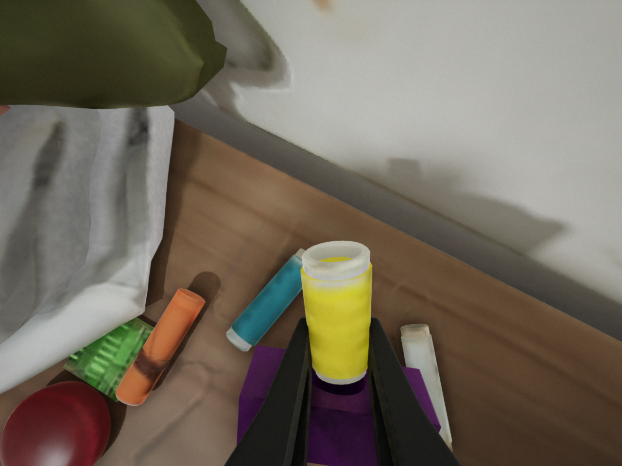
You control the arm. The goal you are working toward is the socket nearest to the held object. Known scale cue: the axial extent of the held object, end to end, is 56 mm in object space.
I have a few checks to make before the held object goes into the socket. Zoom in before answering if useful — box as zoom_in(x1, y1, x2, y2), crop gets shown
zoom_in(210, 180, 460, 430)
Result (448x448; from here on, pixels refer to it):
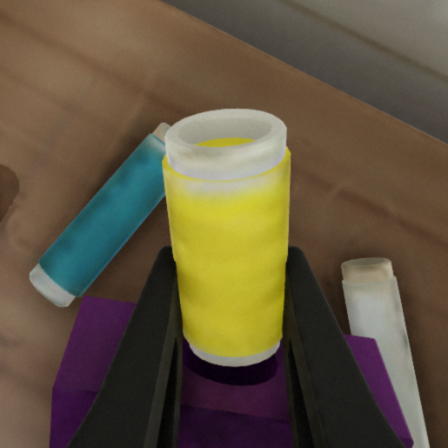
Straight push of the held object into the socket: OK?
Not yet. Swing the held object's back end 9 degrees right and 14 degrees away from the camera, pivoting on its leading end. Shift the held object 0.7 mm left. Then guide it straight in.
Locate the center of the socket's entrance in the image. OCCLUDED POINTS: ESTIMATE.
(227, 357)
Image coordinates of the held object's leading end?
(234, 342)
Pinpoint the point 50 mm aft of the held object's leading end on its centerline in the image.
(222, 157)
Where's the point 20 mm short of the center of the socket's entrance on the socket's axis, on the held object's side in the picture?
(243, 282)
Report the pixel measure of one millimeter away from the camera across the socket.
3.8
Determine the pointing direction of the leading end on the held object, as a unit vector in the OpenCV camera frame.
[0.09, 0.84, 0.53]
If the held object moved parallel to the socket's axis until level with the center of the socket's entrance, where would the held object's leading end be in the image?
(230, 358)
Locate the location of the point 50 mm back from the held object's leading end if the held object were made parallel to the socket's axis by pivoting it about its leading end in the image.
(281, 126)
